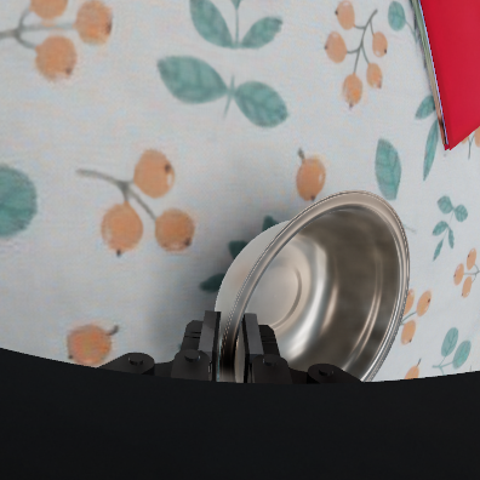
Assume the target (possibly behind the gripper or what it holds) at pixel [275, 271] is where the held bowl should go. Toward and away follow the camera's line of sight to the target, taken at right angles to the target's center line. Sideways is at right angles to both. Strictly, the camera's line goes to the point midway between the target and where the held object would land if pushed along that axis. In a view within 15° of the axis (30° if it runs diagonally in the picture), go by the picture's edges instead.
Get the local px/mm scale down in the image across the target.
1.8
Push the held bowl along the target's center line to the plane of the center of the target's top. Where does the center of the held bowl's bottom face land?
[265, 292]
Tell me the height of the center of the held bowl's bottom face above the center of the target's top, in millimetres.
6.5
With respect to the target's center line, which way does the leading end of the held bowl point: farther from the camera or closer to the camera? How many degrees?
6° closer
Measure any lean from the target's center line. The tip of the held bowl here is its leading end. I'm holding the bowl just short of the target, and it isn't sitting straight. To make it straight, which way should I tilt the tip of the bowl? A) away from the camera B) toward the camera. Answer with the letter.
A
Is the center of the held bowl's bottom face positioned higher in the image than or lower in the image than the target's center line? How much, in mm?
12.7 mm lower
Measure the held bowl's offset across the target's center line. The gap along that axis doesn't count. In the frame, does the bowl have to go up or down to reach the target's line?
It has to go up in the frame.
